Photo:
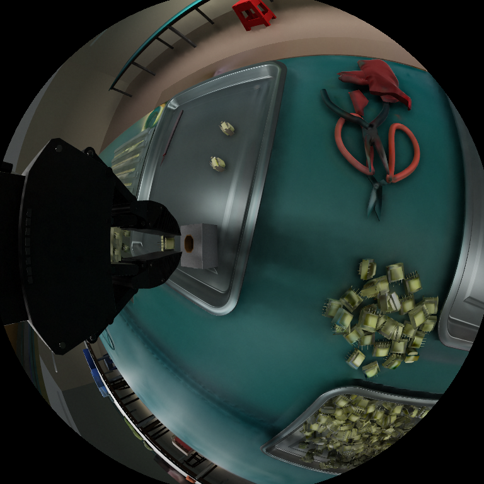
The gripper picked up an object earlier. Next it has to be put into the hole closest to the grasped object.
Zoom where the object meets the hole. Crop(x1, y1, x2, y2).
crop(130, 190, 230, 290)
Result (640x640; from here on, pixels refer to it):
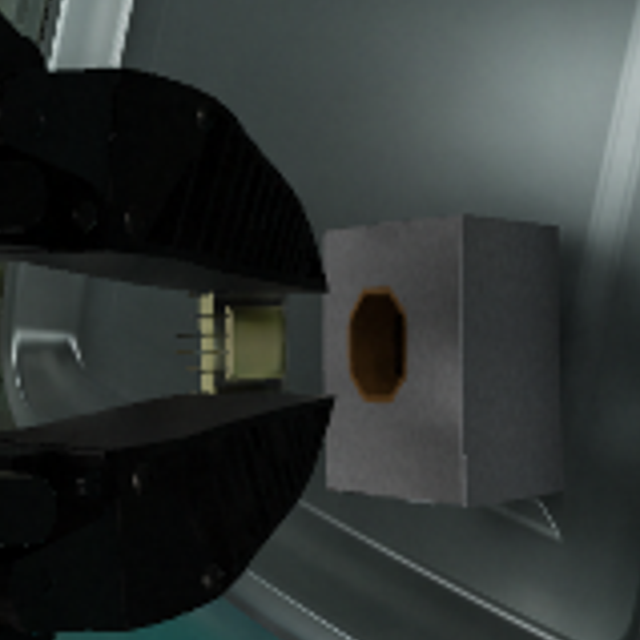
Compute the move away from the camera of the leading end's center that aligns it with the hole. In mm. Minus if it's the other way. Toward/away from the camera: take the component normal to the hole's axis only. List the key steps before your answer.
Leading end at (281, 342), hole at (376, 345)
Gap along the axis ≈ 21.8 mm
Pushed straight in, it lands at (371, 342)
Its miss has a component of 5.4 px farther from the camera
Scale that way ≈ 3.43 px/mm
Offset = 5.4 / 3.43 = 1.6 mm
Answer: -1.6
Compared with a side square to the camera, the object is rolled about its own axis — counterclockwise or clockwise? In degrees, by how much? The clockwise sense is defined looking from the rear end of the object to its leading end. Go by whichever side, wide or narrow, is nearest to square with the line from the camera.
0°
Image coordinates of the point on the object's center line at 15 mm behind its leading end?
(204, 343)
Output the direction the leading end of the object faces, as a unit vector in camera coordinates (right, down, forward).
[0.68, -0.01, 0.73]
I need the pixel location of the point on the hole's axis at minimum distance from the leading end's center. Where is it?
(286, 345)
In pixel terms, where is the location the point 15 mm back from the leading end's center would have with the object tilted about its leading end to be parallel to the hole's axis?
(212, 343)
